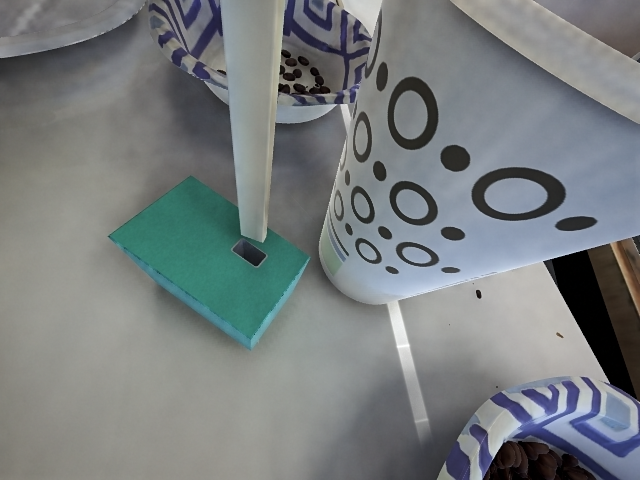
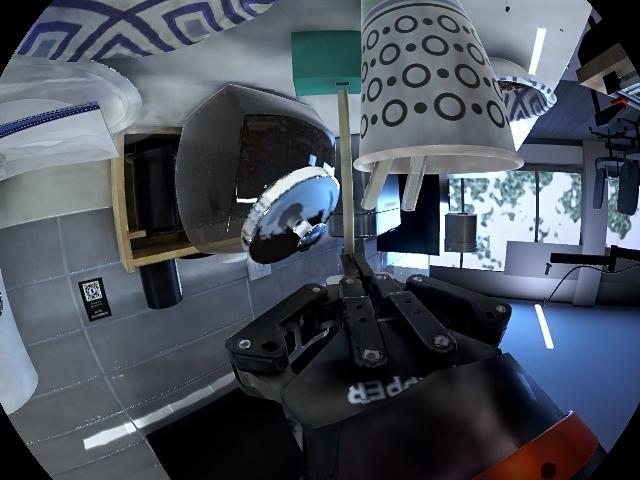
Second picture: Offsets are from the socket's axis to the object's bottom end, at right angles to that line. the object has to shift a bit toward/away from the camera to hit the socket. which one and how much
away, 3 mm
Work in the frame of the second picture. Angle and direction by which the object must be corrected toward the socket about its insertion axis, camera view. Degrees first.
15° clockwise
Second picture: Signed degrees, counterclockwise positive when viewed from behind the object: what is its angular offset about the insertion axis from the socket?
+15
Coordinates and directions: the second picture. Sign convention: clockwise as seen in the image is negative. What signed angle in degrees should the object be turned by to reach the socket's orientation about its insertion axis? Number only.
-15
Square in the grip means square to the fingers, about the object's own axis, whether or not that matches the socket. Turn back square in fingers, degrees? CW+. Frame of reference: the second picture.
+19°
